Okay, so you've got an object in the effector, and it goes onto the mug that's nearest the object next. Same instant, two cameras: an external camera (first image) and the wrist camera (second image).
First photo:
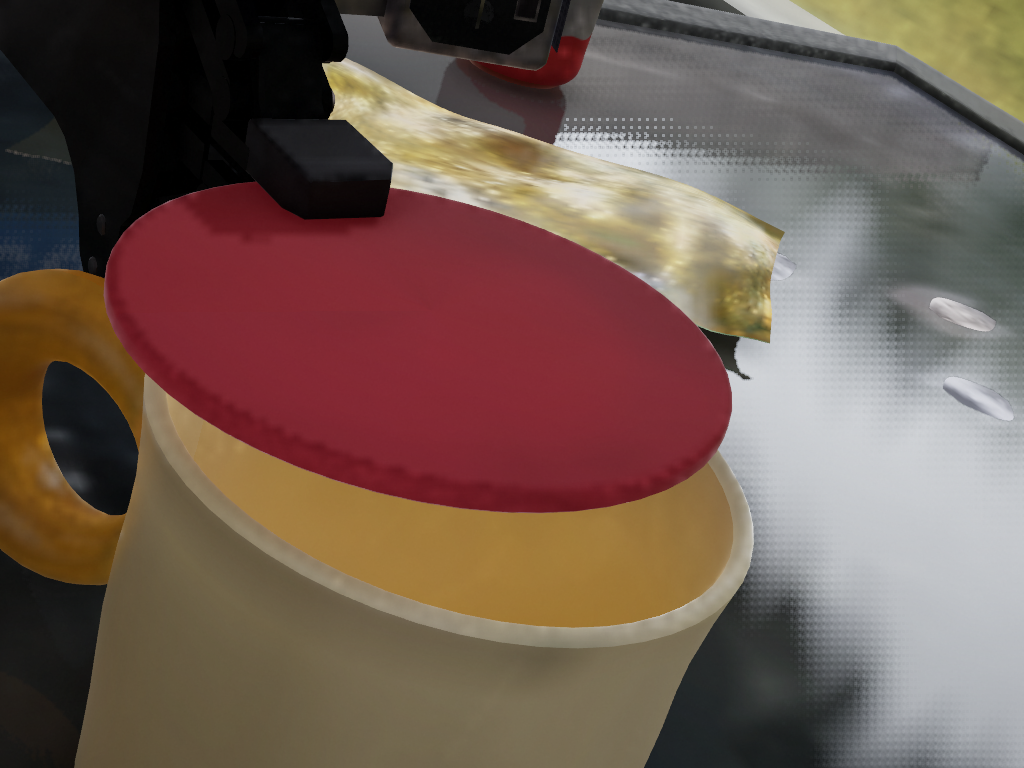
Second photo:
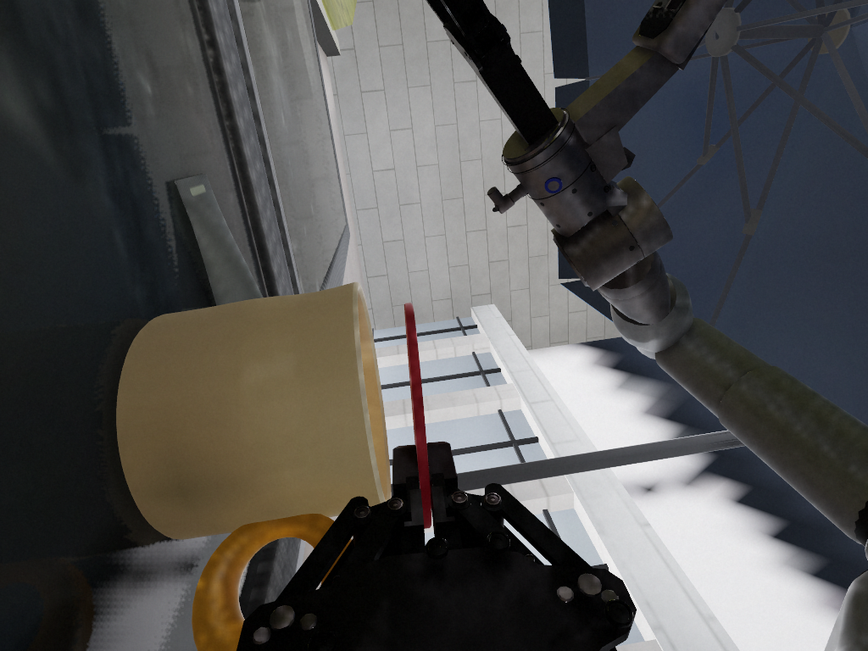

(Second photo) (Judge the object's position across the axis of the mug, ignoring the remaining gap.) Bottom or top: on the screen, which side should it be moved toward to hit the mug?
top
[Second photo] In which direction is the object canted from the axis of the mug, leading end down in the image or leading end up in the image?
Up
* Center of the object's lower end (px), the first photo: [425, 331]
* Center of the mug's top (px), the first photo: [462, 429]
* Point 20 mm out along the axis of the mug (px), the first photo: [502, 312]
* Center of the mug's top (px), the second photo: [375, 393]
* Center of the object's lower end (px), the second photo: [412, 411]
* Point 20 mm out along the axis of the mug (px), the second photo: [424, 386]
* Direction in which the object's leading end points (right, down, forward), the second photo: [-0.99, 0.08, -0.06]
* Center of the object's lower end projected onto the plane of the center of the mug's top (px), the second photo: [379, 417]
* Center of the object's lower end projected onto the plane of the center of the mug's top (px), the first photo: [399, 412]
